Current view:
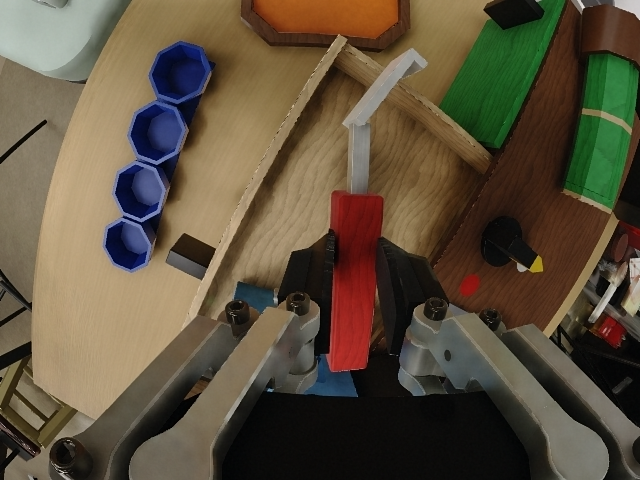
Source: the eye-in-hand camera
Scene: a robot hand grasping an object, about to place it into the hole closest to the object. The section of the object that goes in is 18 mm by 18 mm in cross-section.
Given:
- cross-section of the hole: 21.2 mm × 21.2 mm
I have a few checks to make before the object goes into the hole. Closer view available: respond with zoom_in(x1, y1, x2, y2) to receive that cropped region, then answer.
zoom_in(260, 200, 500, 440)
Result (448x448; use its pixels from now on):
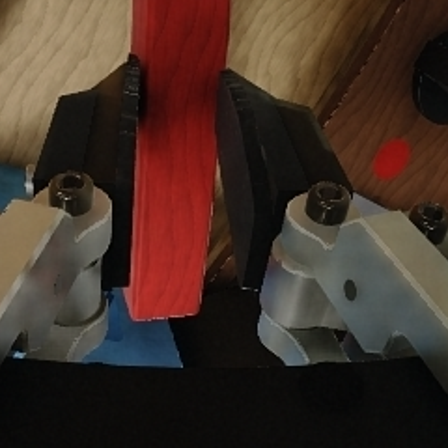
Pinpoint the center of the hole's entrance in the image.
[83, 309]
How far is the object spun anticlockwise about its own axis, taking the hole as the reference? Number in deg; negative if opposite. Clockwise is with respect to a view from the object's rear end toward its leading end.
1
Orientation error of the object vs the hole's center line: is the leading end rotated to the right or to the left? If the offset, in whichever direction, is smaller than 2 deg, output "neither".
Right
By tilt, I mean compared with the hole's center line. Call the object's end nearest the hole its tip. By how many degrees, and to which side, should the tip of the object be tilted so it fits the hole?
19° to the left
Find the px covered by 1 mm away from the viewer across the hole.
2.2
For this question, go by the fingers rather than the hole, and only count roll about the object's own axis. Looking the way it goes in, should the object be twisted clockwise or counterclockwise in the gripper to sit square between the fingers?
It should be twisted clockwise in the gripper.
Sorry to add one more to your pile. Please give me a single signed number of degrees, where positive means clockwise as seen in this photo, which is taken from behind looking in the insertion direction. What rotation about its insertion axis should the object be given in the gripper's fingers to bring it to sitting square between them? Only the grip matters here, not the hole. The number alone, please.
12
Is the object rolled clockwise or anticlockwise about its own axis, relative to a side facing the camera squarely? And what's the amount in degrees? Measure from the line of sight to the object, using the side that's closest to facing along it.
Anticlockwise, 16 deg
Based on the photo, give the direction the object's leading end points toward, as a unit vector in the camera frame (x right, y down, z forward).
[-0.03, 0.96, 0.27]
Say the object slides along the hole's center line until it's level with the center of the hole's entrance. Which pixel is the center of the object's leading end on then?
[142, 329]
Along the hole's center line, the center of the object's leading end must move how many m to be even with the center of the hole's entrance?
0.011 m
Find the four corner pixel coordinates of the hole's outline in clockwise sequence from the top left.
[44, 277], [113, 292], [124, 343], [47, 328]
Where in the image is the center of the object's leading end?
[158, 300]
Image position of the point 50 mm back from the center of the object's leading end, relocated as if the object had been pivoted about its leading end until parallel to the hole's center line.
[242, 139]
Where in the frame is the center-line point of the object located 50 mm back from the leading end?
[172, 126]
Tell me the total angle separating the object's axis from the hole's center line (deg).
19 deg
